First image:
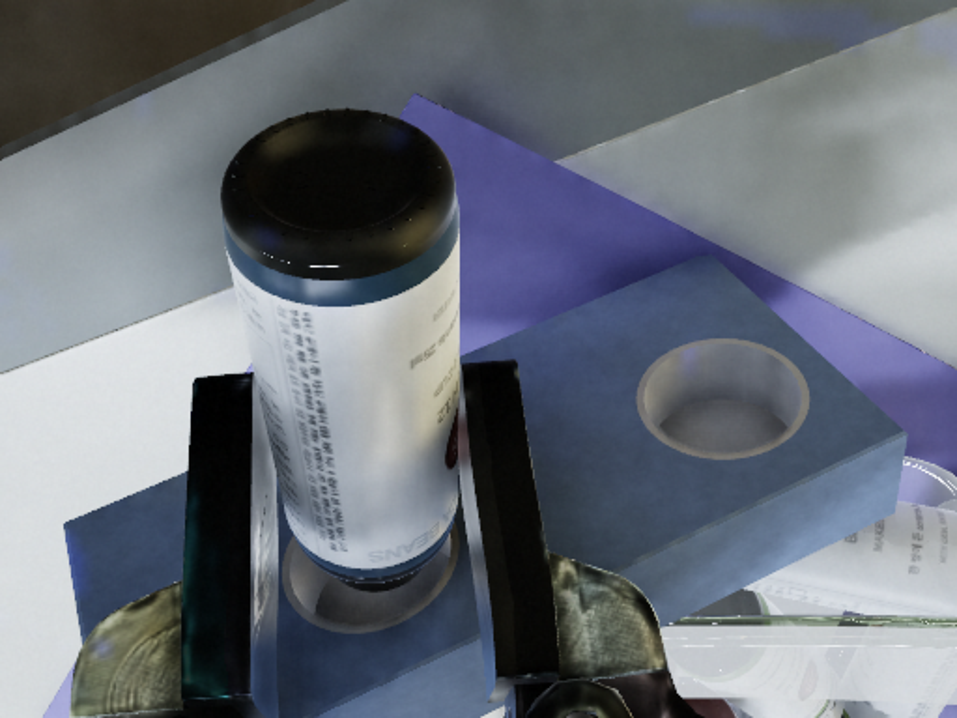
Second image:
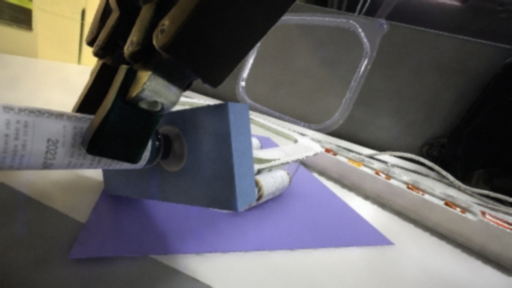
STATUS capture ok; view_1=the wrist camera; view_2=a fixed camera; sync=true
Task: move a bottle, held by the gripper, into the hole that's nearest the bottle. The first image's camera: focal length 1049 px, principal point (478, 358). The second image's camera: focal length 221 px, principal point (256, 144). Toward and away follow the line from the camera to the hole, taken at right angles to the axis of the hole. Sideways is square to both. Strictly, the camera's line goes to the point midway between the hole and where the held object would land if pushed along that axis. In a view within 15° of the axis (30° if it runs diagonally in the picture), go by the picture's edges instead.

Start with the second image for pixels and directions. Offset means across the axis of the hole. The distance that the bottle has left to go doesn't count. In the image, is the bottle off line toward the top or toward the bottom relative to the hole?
Toward the top
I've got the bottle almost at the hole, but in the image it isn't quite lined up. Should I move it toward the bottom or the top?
bottom
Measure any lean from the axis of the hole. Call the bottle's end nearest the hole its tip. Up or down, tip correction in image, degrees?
Up 10°
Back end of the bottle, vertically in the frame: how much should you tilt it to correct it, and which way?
10°, down
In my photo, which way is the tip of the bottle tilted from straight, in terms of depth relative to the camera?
Toward the camera
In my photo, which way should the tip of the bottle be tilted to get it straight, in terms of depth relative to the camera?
Away from the camera
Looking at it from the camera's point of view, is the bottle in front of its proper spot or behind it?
behind
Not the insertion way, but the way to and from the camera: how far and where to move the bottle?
1 mm closer to the camera
